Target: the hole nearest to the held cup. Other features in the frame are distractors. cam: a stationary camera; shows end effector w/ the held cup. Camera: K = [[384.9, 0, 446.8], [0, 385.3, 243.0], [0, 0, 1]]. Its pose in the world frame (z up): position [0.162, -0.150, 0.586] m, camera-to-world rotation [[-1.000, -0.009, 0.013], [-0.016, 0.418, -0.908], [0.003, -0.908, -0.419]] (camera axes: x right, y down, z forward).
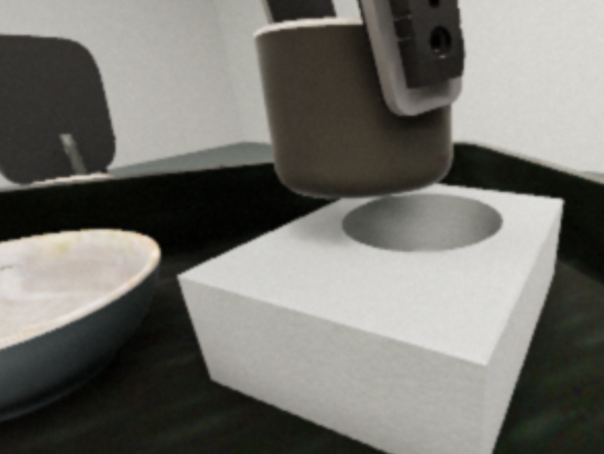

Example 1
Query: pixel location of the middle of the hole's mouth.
[423, 217]
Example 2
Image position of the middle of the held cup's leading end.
[369, 182]
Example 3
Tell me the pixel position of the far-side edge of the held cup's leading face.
[373, 169]
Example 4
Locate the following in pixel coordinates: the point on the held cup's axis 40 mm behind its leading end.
[356, 51]
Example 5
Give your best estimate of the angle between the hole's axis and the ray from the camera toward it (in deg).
69°
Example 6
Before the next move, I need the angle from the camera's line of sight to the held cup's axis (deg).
79°
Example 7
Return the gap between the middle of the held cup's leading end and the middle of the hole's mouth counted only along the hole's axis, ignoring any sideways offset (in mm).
14.3 mm
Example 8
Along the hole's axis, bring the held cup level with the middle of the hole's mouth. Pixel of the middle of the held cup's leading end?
[372, 221]
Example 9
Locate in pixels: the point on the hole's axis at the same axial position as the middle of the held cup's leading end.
[422, 179]
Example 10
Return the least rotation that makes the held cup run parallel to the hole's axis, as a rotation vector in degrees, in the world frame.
[-4, -2, 0]
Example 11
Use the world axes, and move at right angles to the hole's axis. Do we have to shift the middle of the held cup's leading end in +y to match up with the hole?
No
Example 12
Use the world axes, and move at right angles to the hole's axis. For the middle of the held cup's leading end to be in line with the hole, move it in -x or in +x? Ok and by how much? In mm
-x, 17.7 mm
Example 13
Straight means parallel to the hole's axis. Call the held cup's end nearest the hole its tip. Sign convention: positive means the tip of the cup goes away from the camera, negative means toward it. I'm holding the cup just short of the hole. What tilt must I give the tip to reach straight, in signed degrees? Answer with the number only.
4
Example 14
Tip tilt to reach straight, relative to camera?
4° away from the camera.
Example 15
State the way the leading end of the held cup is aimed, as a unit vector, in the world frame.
[-0.04, 0.07, -1.00]
